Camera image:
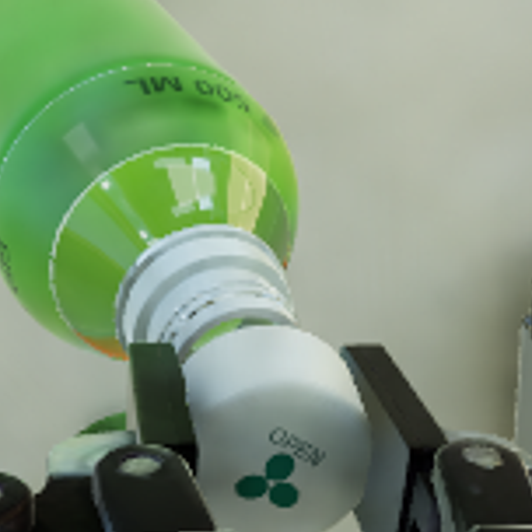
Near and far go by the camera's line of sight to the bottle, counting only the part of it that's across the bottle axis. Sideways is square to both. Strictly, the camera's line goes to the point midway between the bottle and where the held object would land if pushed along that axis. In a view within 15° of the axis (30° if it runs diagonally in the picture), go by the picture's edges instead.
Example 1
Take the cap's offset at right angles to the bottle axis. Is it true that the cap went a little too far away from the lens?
No

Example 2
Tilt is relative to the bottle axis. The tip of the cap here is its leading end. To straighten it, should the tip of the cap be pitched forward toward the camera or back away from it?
The tip should be pitched forward toward the camera.

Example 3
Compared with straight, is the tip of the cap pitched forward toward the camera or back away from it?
The tip is pitched back away from the camera.

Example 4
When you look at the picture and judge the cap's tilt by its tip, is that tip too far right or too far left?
The tip is too far right.

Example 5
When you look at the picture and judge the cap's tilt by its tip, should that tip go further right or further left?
The tip should go further left.
